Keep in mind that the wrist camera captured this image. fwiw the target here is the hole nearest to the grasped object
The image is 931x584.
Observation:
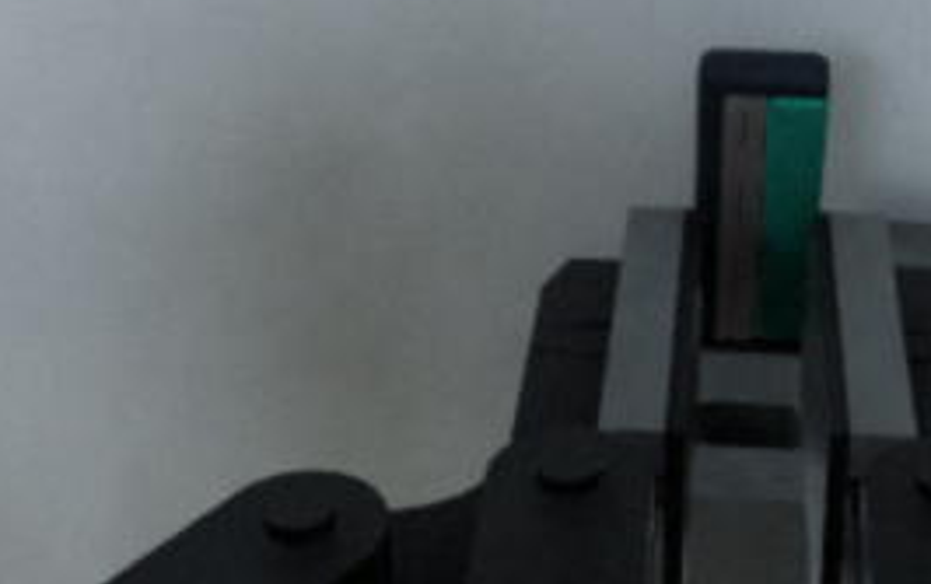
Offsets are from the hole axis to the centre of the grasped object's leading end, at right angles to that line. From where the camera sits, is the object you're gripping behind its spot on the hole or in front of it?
In front
